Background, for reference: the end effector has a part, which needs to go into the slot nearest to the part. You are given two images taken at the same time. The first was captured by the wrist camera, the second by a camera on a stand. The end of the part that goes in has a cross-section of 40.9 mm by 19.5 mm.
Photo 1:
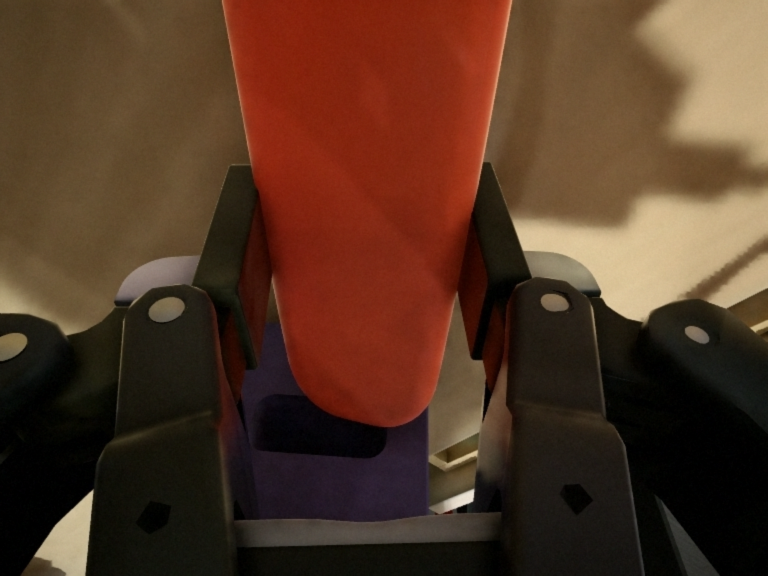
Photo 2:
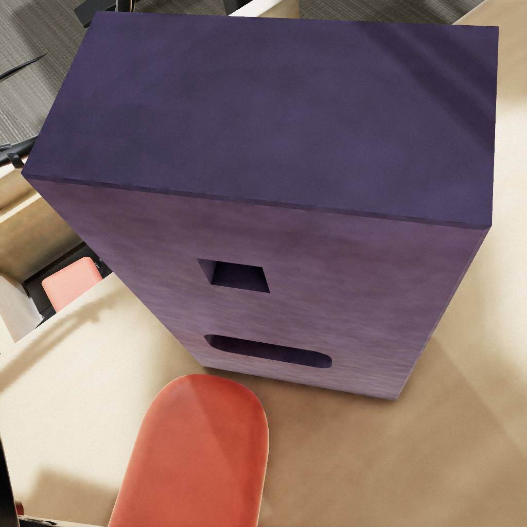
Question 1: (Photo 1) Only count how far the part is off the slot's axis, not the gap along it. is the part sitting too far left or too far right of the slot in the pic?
too far right

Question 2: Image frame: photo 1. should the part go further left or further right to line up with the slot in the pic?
further left

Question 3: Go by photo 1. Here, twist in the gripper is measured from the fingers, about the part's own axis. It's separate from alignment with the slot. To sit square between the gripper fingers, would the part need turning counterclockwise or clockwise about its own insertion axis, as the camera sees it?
Counterclockwise

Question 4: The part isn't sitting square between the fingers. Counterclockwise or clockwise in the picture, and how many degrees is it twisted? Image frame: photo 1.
Clockwise, 17°

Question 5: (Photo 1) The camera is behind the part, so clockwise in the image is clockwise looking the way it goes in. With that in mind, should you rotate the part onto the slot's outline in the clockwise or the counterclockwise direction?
Rotate it in the counterclockwise direction.

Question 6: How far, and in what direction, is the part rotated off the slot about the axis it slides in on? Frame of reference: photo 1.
11 degrees clockwise

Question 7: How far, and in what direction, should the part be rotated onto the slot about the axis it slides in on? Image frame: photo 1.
11 degrees counterclockwise
